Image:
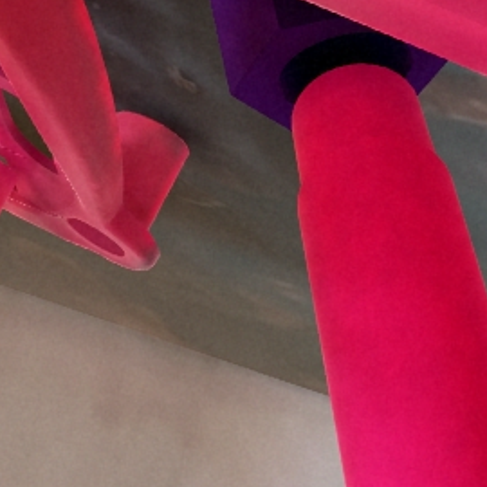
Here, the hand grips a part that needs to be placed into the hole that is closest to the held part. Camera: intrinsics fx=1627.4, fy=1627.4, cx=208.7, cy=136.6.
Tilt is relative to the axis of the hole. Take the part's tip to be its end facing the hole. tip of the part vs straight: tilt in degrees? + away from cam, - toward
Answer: +24°
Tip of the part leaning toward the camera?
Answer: No
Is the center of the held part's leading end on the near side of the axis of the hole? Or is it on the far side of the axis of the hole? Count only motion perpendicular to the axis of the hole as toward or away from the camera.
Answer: far side
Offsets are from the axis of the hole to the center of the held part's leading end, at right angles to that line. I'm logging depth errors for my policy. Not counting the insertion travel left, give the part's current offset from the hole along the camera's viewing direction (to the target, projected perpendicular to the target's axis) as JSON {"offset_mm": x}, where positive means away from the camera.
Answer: {"offset_mm": 3.1}
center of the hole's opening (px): (345, 72)
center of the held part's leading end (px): (355, 115)
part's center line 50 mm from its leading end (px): (399, 302)
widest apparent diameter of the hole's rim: 138 px
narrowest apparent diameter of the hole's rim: 72 px
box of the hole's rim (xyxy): [278, 32, 412, 110]
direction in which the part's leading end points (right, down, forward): [-0.06, -0.58, 0.82]
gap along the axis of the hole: 7.2 mm
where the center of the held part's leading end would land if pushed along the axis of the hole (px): (346, 82)
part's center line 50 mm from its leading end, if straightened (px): (421, 375)
